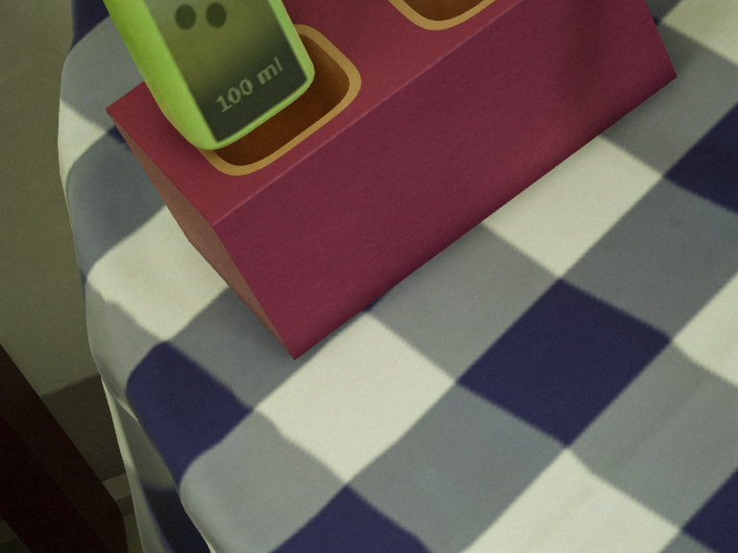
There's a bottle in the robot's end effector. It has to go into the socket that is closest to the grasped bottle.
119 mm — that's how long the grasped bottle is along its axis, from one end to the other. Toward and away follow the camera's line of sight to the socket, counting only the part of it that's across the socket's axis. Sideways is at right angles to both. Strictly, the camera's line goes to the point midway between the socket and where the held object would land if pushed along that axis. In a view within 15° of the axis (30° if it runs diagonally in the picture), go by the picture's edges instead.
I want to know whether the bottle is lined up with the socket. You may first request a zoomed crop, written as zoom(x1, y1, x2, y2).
zoom(90, 0, 470, 380)
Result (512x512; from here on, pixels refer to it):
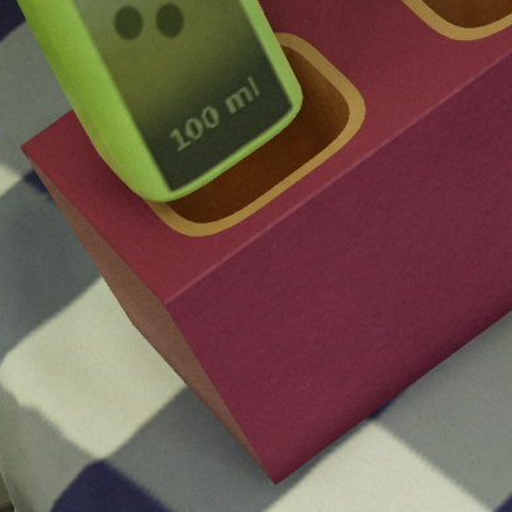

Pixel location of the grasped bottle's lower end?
[200, 123]

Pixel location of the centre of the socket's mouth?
[239, 132]

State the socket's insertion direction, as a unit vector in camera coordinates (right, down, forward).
[0.36, 0.63, 0.69]

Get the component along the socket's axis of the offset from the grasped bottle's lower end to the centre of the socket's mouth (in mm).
3.1 mm

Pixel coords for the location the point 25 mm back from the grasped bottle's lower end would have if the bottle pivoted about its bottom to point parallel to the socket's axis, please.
[150, 38]

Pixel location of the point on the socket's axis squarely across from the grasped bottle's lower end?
[233, 122]

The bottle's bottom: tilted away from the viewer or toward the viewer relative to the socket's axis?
Toward

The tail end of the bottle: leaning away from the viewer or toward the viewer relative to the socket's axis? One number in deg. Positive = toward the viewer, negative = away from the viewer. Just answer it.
-3

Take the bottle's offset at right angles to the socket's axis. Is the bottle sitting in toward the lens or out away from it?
out
